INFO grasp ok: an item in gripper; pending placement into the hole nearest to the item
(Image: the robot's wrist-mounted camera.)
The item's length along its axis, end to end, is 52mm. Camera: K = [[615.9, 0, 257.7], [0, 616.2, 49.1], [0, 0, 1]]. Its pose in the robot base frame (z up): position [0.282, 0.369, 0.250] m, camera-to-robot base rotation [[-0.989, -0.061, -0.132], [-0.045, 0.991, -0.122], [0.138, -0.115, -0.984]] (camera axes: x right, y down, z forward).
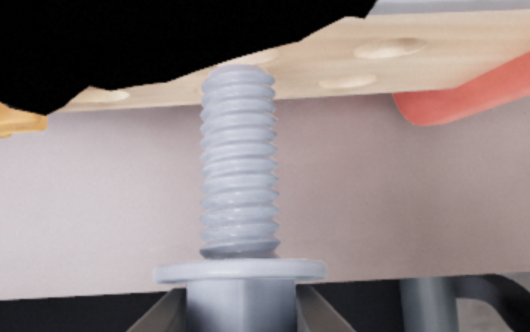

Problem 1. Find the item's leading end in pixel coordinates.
(240, 74)
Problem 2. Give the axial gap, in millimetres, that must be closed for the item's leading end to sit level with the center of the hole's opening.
4.9 mm
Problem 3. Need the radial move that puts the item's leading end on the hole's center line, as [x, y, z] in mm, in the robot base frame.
[-0.7, 0.5, -3.8]
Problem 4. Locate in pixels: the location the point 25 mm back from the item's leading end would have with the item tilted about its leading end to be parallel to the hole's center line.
(249, 193)
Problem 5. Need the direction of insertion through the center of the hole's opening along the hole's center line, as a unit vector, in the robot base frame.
[0.11, -0.98, -0.16]
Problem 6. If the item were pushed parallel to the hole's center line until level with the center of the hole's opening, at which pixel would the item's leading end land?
(238, 52)
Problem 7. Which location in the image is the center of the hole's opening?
(239, 56)
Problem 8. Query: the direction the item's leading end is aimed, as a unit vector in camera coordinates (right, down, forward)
[-0.03, -0.92, 0.38]
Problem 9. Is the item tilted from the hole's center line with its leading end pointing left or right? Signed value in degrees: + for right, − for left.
+4
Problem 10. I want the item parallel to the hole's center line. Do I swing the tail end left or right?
right
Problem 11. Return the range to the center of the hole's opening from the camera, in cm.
13.7 cm
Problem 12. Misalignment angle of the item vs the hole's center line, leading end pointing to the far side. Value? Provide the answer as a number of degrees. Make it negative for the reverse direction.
+7
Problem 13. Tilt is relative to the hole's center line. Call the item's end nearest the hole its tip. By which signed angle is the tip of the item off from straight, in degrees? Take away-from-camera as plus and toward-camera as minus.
+7°
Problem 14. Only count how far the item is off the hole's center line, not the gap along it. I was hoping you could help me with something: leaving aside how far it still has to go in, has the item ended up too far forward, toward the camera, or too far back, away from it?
forward
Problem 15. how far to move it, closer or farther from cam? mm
farther, 3.9 mm
